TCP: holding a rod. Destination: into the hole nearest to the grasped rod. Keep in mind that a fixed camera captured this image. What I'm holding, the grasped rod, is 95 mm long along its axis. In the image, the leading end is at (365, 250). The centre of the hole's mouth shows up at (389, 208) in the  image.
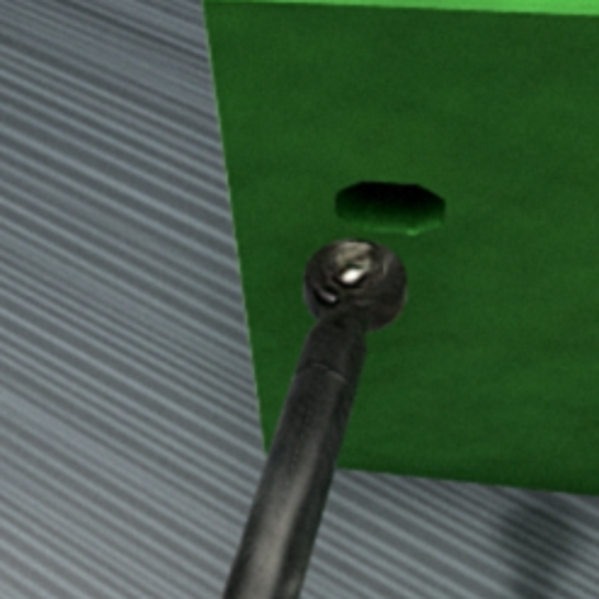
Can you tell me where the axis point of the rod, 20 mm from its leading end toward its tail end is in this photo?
(315, 408)
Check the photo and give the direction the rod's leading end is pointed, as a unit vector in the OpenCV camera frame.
[0.29, -0.69, 0.66]
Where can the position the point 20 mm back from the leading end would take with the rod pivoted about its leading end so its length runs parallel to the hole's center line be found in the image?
(340, 433)
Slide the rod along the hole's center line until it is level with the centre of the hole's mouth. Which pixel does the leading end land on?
(372, 200)
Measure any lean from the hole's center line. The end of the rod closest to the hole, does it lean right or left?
It leans right.
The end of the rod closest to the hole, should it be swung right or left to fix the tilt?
It should be swung left.
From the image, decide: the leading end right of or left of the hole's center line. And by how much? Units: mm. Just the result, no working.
1.8 mm left
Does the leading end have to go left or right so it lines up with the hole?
right
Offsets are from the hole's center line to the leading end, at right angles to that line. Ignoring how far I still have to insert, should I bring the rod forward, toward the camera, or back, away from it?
I should bring it back.
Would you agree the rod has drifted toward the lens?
Yes
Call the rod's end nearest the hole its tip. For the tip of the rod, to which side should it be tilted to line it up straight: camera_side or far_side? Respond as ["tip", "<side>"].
["tip", "camera_side"]
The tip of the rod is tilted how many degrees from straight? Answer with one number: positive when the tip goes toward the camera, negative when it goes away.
-8°
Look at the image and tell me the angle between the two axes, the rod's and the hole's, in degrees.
11
